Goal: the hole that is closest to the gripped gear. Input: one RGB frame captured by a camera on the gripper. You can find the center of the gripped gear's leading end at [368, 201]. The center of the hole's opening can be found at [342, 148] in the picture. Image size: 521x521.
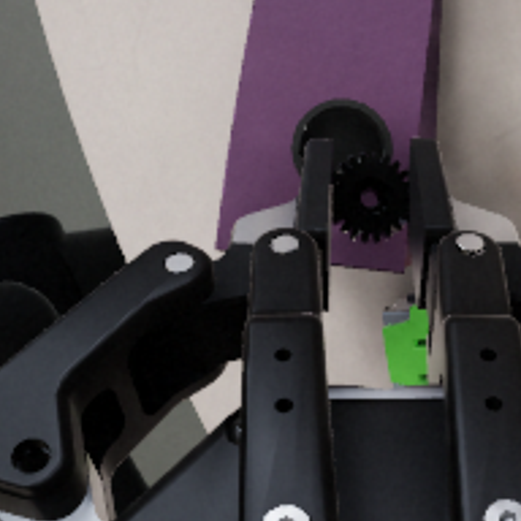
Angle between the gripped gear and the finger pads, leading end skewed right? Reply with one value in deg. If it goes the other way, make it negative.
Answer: -0.2

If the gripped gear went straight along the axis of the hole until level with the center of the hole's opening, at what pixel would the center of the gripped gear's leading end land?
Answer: [363, 205]

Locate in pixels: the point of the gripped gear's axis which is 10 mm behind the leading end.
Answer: [370, 196]

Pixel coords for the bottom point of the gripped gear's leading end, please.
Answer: [368, 243]

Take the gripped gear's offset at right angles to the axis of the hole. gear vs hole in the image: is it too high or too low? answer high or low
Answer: low

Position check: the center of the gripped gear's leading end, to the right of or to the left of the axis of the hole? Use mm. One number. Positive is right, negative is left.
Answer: 6.2

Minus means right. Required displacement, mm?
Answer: 6.2 mm

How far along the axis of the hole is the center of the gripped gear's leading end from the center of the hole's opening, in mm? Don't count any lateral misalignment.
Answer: Can't tell exactly from nearly end-on: probably 13 to 33 mm. A look from the side would help.

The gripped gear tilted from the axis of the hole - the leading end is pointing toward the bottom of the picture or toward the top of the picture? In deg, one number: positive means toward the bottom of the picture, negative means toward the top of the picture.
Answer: 2.1

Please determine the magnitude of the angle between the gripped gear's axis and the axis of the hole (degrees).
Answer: 3.3°
